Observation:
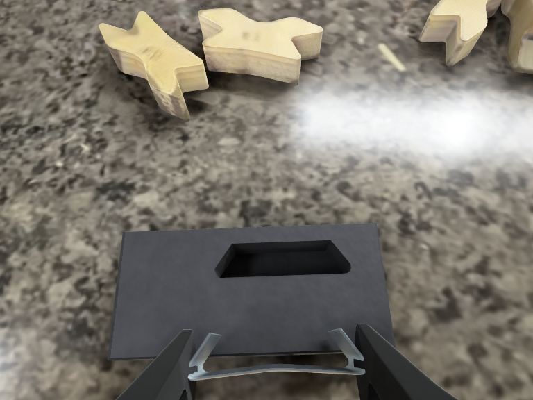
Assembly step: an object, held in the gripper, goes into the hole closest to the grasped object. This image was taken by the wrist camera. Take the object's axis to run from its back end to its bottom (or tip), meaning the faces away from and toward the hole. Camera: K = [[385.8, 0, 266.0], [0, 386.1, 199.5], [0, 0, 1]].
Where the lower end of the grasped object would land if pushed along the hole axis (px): (275, 352)

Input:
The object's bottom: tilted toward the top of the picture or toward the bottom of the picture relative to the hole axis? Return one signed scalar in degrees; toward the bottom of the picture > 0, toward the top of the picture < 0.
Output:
-3

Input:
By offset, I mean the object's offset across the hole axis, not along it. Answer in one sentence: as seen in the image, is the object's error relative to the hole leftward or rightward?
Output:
Its error is leftward.

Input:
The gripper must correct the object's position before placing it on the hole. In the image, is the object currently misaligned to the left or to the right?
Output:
To the left
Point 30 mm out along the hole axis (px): (284, 230)
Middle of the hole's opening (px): (282, 258)
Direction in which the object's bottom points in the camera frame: [0.01, 0.35, 0.94]
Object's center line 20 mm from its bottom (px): (275, 353)

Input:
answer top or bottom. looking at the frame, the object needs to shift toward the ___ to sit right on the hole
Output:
top

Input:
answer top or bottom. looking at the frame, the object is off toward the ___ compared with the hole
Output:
bottom
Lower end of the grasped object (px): (275, 351)
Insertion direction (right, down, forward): [0.02, 0.40, 0.92]
